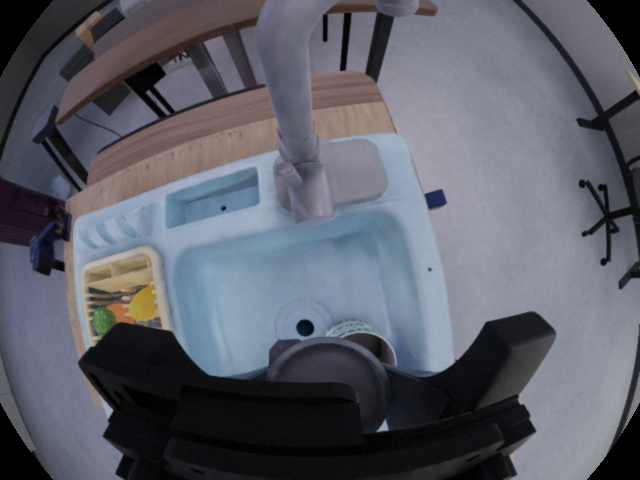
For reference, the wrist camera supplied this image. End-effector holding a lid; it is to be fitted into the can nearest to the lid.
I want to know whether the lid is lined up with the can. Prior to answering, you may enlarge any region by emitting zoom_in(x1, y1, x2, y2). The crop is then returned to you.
zoom_in(200, 200, 450, 450)
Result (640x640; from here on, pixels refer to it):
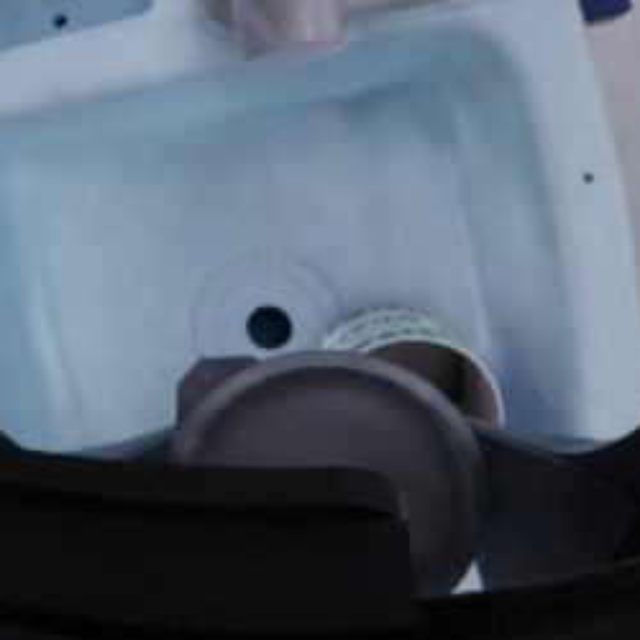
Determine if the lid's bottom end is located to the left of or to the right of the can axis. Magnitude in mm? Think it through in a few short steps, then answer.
Leading end at x=324, y=497, can at x=407, y=428
Gap along the axis ≈ 65.4 mm
Pushed straight in, it lands at x=321, y=399
Its miss has a component of 78.0 px left
Scale that way ≈ 3.26 px/mm
Offset = 78.0 / 3.26 = 23.9 mm
Answer: Left, 23.9 mm
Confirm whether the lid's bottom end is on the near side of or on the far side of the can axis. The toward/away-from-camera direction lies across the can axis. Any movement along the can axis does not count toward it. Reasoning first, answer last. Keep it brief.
Leading end at x=324, y=497, can at x=407, y=428
Gap along the axis ≈ 65.4 mm
Pushed straight in, it lands at x=321, y=399
Its miss has a component of 47.1 px to the near side
Scale that way ≈ 2.91 px/mm
Offset = 47.1 / 2.91 = 16.2 mm
Answer: Near side
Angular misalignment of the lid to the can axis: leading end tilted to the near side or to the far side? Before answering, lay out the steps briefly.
If it were straight, the lid would be seen about 28° from end-on
It's seen about 15° from end-on
Its rear end leans 28 - 15 = 13° to the near side, so its leading end points to the far side
Answer: Far side
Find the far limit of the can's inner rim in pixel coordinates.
x=423, y=506
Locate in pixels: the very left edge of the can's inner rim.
x=313, y=448
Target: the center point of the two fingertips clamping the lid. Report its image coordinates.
x=318, y=436
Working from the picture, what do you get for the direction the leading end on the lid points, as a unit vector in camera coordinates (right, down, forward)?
[0.02, 0.35, 0.94]
